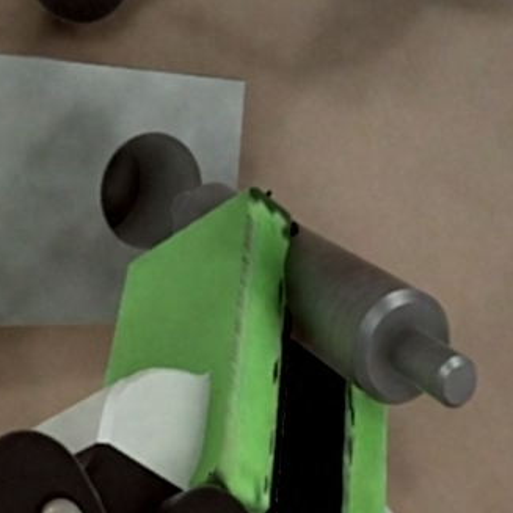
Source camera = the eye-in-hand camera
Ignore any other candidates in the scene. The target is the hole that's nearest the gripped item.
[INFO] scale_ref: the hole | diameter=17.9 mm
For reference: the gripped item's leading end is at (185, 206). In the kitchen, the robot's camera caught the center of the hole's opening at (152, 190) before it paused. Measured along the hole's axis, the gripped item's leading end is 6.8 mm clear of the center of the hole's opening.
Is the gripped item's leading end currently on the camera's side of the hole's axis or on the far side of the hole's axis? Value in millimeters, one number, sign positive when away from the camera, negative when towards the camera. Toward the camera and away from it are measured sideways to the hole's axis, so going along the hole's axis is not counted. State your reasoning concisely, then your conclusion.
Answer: Leading end at (185, 206), hole at (152, 190)
Gap along the axis ≈ 6.8 mm
Pushed straight in, it lands at (163, 203)
Its miss has a component of 12.9 px away from the camera
Scale that way ≈ 5.62 px/mm
Offset = 12.9 / 5.62 = 2.3 mm
=> 2.3

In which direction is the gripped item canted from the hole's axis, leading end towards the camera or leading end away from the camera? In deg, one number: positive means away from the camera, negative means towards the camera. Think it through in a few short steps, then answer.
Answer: Leading end at (185, 206)
50 mm back along its center line: (357, 318)
If it were straight, that would be at (405, 244)
The difference has a component of 33.2 px towards the camera
At about 6.85 px/mm, that's 33.2 / 6.85 = 4.8 mm
Its tail end leans asin(4.8 / 50) = 6° that way, so its leading end points away from the camera
=> 6

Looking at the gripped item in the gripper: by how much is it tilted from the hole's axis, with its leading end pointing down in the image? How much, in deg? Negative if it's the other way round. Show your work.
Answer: Leading end at (185, 206)
50 mm back along its center line: (357, 318)
If it were straight, that would be at (405, 244)
The difference has a component of 79.6 px down in the image
At about 9.25 px/mm, that's 79.6 / 9.25 = 8.6 mm
Its tail end leans asin(8.6 / 50) = 10° that way, so its leading end points up in the image
=> -10
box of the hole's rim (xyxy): [100, 132, 201, 250]
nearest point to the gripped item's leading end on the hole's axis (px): (174, 194)
